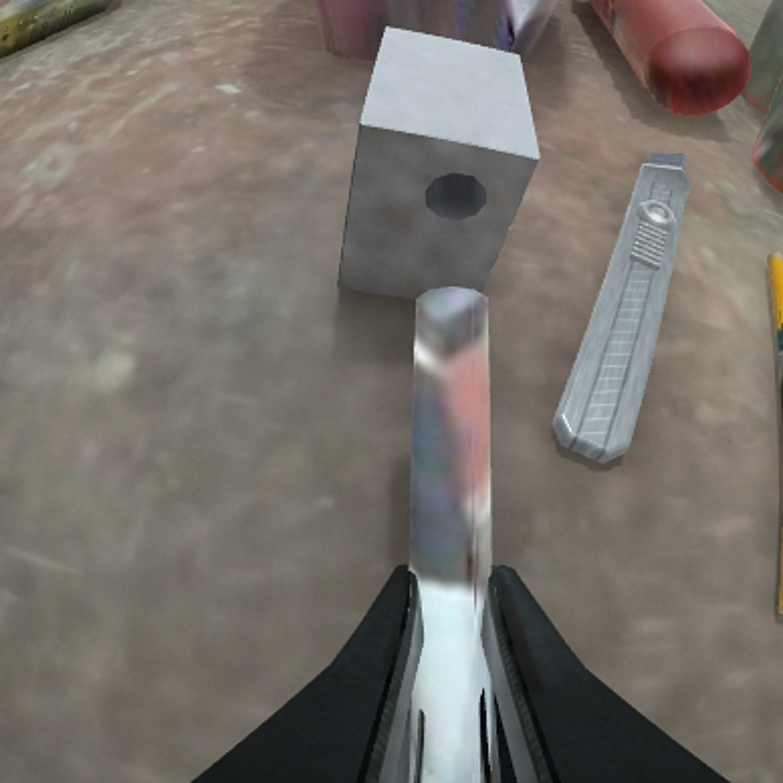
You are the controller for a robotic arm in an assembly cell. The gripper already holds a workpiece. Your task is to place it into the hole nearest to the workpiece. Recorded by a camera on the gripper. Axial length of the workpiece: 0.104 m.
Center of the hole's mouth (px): (455, 197)
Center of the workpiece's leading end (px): (452, 303)
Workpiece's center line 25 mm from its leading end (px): (451, 428)
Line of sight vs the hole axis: 39°
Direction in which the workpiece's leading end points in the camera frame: [0.00, -0.92, 0.39]
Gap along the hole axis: 34.7 mm
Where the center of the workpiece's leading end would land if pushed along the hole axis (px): (453, 191)

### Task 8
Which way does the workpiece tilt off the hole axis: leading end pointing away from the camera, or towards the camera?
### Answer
Towards

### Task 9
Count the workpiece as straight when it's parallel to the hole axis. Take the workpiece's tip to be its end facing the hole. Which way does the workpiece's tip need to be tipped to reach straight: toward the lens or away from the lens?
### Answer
Away from the lens, by 13°.

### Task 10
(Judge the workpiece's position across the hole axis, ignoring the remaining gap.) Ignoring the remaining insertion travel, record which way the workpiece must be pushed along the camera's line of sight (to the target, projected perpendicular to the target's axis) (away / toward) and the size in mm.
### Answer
Away, 1.7 mm

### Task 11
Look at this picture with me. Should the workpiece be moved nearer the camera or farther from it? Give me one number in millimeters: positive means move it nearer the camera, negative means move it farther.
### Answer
-1.7 mm
